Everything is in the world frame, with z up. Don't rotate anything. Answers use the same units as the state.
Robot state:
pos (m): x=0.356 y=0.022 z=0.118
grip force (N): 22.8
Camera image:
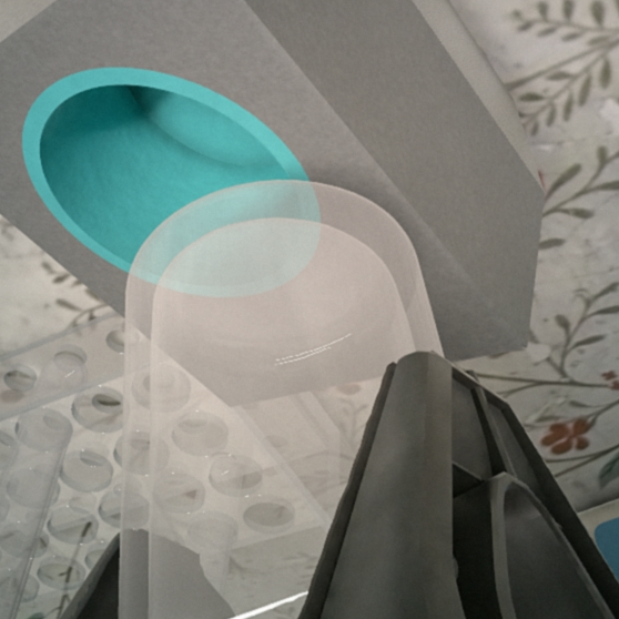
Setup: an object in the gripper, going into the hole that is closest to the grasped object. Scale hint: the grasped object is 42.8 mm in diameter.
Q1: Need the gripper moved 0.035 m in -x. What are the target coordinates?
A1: x=0.321 y=0.022 z=0.118
